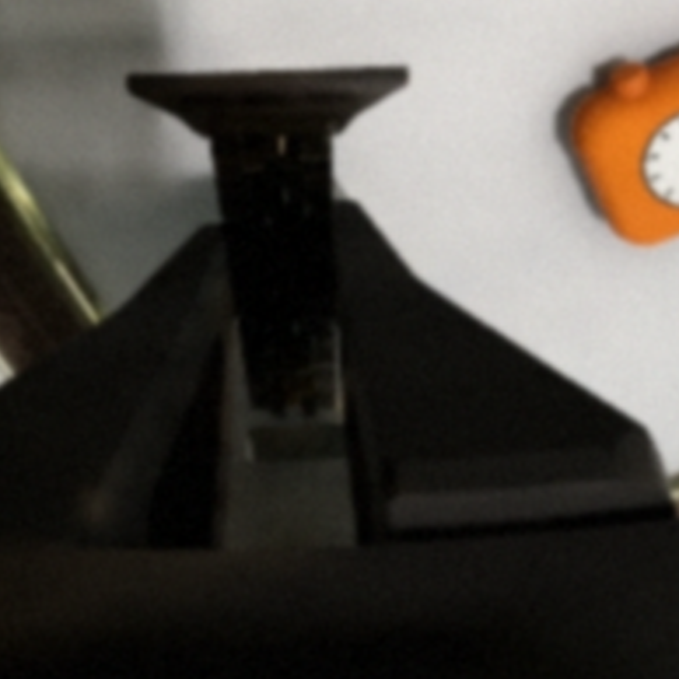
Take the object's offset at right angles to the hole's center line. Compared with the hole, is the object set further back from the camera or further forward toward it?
Further back

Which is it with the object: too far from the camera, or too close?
Too far from the camera, 2.6 mm.

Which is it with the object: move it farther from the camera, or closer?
Move it closer to the camera, 2.6 mm.

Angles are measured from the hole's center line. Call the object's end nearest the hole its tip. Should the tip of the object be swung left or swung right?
It should be swung right.

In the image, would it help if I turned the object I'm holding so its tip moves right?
Yes

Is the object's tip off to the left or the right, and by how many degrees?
The left, 1.6°

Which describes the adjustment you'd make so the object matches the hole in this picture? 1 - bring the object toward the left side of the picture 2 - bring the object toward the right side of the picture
2

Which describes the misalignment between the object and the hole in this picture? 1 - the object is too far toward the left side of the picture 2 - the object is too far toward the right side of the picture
1

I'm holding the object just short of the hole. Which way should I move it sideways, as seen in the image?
Right.
